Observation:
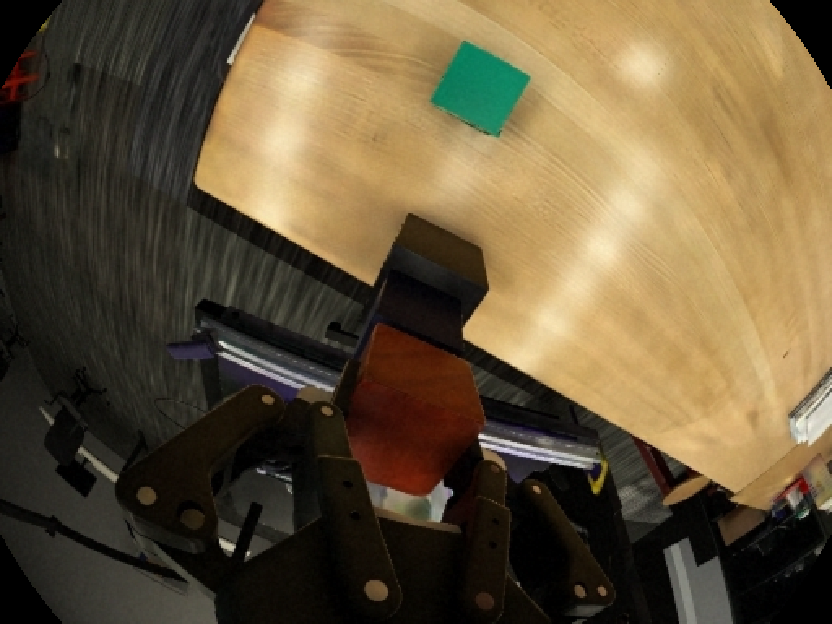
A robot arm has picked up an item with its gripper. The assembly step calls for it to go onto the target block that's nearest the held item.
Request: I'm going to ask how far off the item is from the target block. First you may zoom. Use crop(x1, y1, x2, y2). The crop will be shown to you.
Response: crop(290, 230, 570, 510)
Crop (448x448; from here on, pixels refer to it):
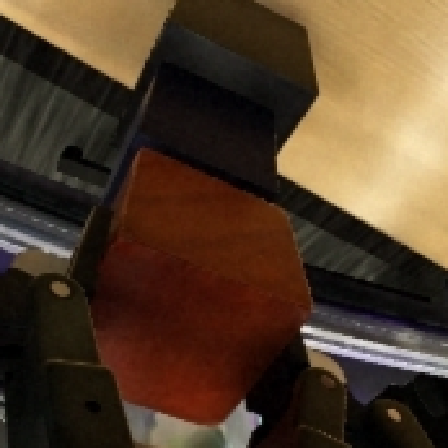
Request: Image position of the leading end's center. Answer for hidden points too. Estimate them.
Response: (180, 241)
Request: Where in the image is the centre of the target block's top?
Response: (177, 215)
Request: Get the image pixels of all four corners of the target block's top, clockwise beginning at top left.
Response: (136, 131), (278, 195), (210, 280), (88, 231)
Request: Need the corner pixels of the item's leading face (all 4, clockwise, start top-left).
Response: (141, 142), (287, 208), (213, 320), (82, 268)
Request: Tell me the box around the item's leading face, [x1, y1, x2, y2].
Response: [82, 142, 287, 320]
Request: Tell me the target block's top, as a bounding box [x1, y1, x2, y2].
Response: [88, 131, 278, 280]
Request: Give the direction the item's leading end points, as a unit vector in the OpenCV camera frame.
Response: [-0.01, -0.34, 0.94]
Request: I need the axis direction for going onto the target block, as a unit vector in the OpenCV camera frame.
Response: [0.10, -0.55, 0.83]
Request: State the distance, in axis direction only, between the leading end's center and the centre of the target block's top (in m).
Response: 0.011
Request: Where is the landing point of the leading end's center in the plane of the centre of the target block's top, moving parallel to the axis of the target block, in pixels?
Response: (184, 218)
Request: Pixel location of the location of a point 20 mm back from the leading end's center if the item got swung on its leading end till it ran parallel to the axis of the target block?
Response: (172, 289)
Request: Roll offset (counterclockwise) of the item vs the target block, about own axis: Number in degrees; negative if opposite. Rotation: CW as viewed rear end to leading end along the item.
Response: 0
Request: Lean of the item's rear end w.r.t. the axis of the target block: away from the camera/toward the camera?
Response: Toward
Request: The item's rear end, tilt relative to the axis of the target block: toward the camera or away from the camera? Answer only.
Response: Toward
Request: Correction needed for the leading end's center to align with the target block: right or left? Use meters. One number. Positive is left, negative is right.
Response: +0.003
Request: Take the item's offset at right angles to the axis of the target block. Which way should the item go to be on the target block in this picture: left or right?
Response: left
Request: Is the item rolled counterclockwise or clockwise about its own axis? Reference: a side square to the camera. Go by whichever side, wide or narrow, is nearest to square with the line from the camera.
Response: Clockwise
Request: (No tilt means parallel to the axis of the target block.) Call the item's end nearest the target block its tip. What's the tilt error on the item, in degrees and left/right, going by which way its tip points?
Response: 4° left
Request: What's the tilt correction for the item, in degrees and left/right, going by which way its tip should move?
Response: 4° right
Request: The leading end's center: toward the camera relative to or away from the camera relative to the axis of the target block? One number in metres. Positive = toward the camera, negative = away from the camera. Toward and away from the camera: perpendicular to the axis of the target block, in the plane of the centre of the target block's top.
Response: -0.001
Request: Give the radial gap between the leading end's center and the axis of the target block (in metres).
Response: 0.003
